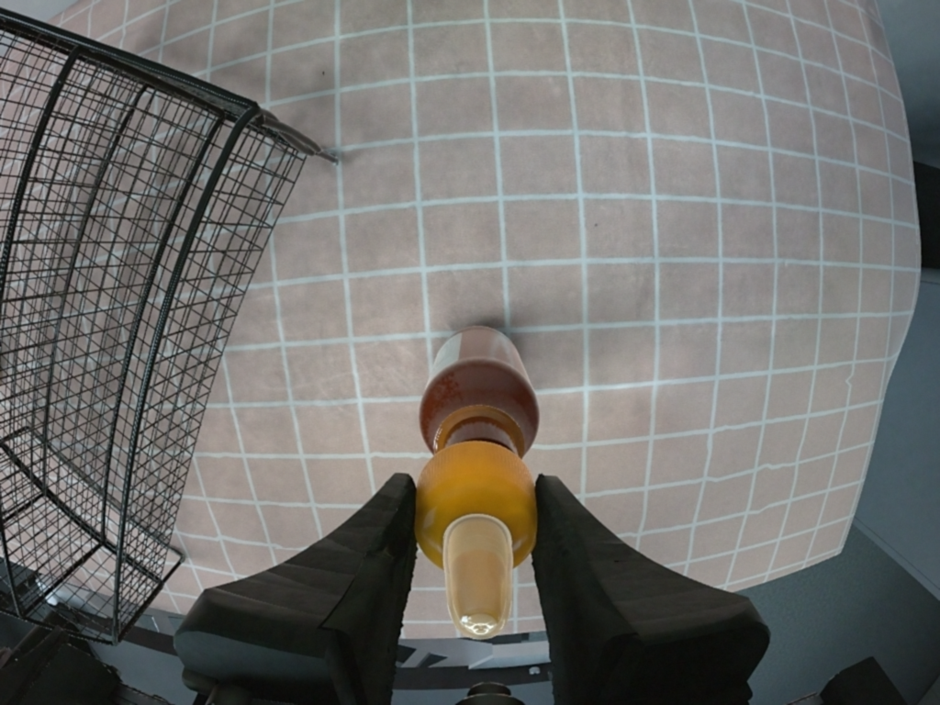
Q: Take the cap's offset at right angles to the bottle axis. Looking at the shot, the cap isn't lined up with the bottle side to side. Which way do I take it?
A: Right
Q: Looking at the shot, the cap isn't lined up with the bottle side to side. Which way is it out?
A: Left
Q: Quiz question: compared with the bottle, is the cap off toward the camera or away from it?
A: Toward it
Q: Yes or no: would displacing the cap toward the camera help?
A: No
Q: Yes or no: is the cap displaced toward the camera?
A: Yes
